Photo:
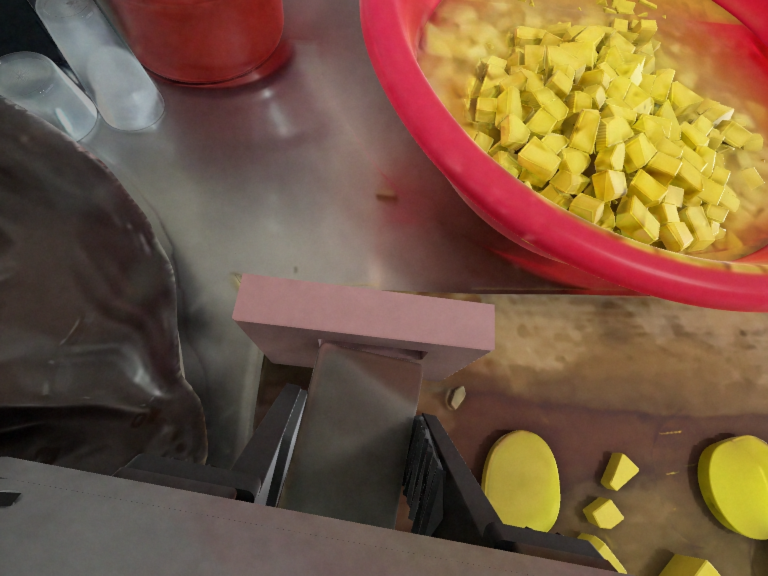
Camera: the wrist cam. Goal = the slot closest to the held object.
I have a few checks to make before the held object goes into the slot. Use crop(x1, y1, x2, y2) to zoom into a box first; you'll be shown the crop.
crop(260, 276, 560, 576)
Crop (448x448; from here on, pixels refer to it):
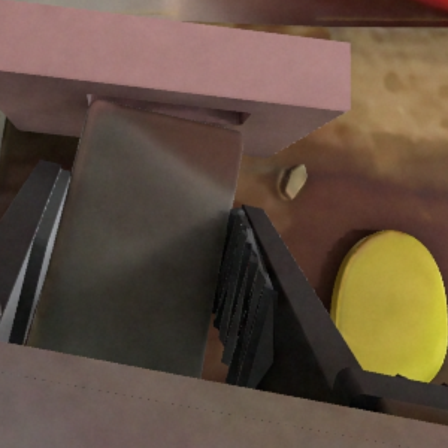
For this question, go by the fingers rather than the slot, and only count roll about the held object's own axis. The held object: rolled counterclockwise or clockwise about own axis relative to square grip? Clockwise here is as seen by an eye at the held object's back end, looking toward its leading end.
Clockwise
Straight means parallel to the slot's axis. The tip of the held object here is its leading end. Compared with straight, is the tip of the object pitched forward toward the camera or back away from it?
The tip is pitched forward toward the camera.
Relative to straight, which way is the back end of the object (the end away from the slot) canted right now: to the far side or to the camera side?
Far side
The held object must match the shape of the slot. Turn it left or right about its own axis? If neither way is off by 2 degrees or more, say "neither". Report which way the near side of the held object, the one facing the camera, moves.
Left
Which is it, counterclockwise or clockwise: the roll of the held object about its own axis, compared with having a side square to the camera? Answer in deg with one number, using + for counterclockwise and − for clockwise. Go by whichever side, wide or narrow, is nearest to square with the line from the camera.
-8.6
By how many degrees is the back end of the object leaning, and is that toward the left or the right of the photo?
6.0°, toward the left.
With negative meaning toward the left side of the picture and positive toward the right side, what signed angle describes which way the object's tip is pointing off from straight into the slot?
+6.0°
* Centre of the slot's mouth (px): (168, 110)
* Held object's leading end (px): (166, 117)
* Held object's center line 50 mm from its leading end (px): (128, 294)
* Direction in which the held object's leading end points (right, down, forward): [0.20, -0.93, 0.31]
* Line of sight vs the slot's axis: 77.7 degrees
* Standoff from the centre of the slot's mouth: 2 mm
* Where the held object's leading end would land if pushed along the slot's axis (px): (167, 110)
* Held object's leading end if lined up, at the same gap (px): (167, 117)
